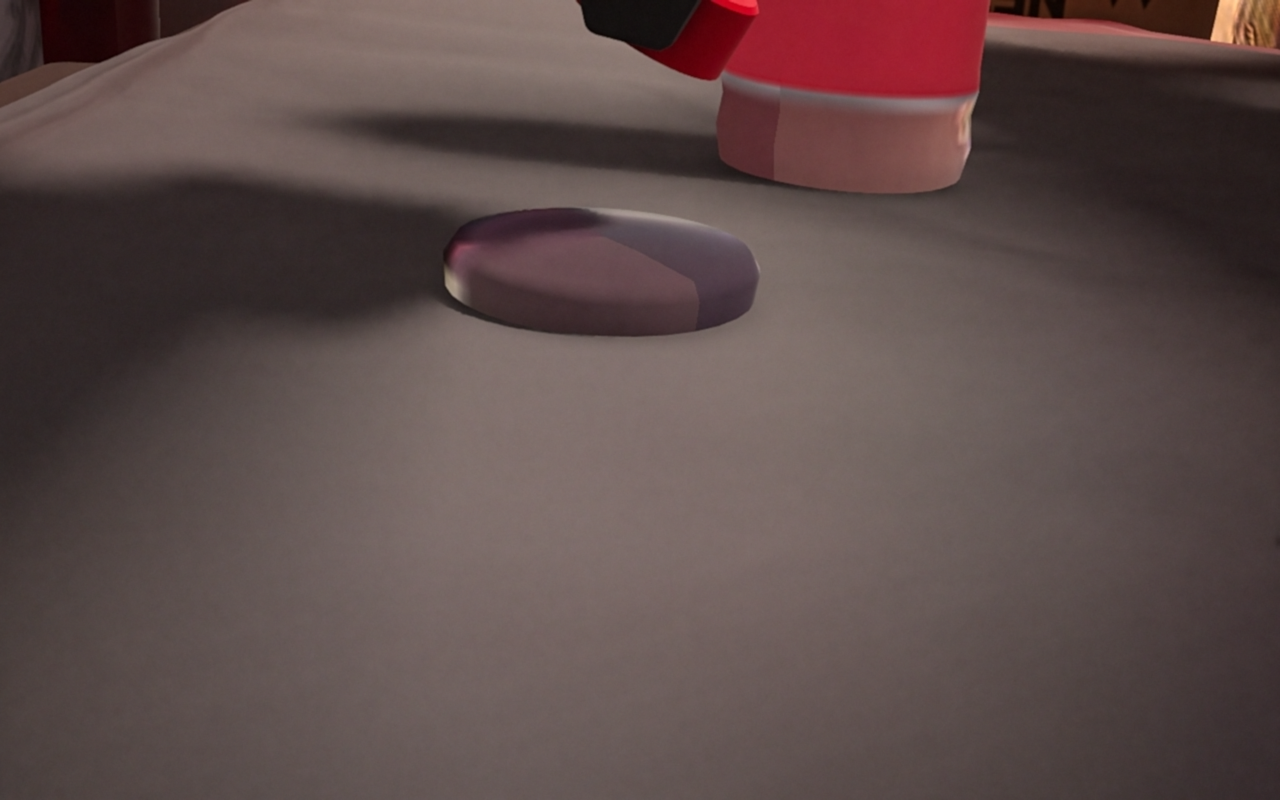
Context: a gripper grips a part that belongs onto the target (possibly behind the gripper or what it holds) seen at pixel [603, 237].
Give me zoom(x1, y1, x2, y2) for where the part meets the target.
zoom(320, 0, 880, 560)
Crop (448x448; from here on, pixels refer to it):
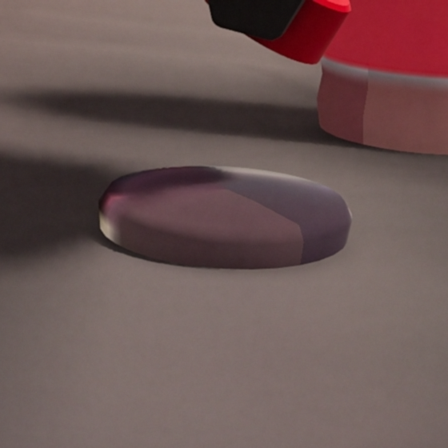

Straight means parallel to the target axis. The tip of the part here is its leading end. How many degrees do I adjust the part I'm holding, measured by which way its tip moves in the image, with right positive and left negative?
26°

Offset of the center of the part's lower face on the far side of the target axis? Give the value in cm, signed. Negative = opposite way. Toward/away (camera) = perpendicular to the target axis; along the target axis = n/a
1.48

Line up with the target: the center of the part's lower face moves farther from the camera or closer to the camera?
closer

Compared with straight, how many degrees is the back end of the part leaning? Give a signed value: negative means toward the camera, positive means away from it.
-8°

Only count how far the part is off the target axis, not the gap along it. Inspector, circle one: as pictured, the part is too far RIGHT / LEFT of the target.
Right

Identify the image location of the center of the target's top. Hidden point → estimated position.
(226, 189)

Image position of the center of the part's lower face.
(260, 25)

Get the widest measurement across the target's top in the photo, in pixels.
236

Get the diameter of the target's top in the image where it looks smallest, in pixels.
59

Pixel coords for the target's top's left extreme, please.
(108, 182)

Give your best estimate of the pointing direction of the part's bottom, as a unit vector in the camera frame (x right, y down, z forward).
[-0.50, 0.75, 0.43]

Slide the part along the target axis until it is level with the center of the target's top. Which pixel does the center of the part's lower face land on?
(250, 174)
